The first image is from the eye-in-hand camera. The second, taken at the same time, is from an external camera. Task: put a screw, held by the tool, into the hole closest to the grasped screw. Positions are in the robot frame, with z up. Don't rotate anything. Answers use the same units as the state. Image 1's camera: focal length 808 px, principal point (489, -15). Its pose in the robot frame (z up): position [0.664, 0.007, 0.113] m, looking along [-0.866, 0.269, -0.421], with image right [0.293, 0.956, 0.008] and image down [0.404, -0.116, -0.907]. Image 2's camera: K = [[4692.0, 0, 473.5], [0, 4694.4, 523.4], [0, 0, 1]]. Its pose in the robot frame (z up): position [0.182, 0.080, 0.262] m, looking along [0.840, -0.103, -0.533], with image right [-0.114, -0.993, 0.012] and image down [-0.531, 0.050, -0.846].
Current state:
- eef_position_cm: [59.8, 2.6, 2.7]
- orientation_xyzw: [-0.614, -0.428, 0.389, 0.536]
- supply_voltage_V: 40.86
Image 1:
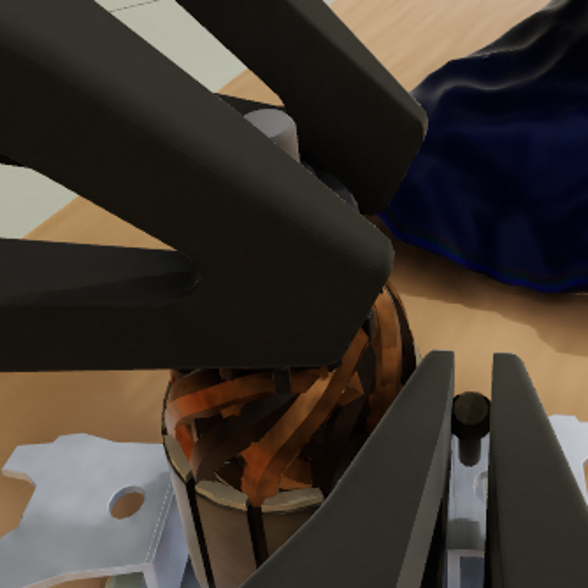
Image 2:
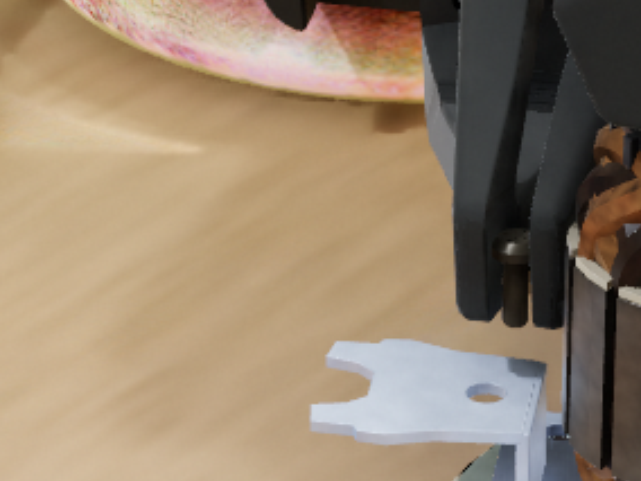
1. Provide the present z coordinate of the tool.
2.7

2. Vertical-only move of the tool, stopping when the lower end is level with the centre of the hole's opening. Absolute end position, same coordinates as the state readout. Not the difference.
[59.8, 2.6, 1.9]
